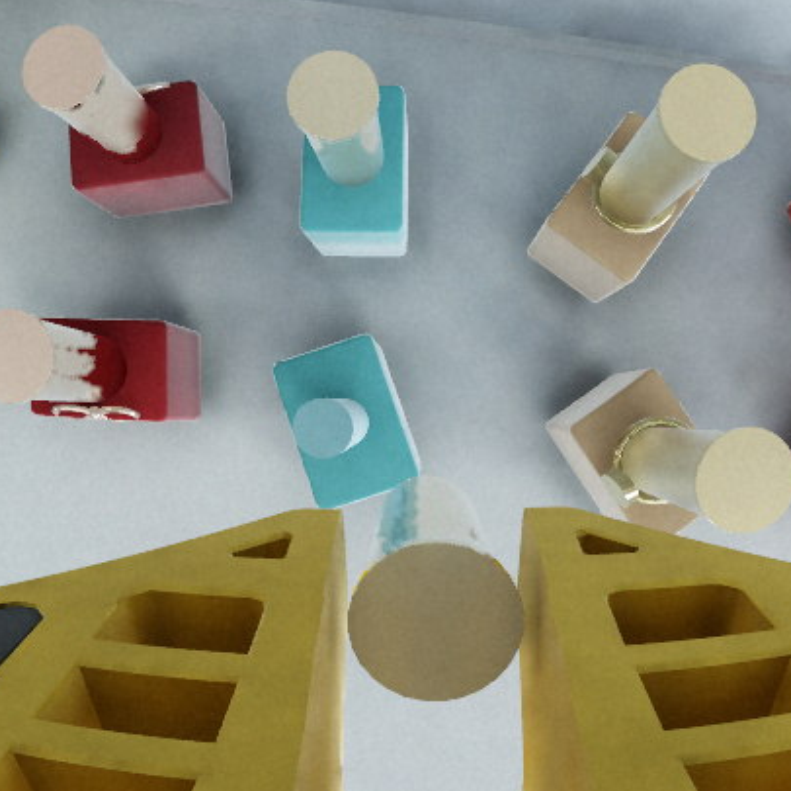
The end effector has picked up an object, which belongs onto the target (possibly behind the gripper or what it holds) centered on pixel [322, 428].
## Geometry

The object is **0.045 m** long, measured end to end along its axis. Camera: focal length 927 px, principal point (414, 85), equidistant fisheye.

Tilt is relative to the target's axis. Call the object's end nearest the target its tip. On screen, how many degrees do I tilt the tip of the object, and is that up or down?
4.1°, down
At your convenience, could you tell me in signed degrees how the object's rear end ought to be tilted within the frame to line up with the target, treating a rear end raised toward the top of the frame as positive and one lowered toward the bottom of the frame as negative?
+4.1°
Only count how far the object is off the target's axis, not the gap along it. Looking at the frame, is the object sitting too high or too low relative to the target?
Too low
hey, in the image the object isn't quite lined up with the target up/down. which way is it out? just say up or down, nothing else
down
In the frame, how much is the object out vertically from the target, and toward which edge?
12 mm, toward the bottom edge
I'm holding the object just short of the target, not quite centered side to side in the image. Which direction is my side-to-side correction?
Leftward.
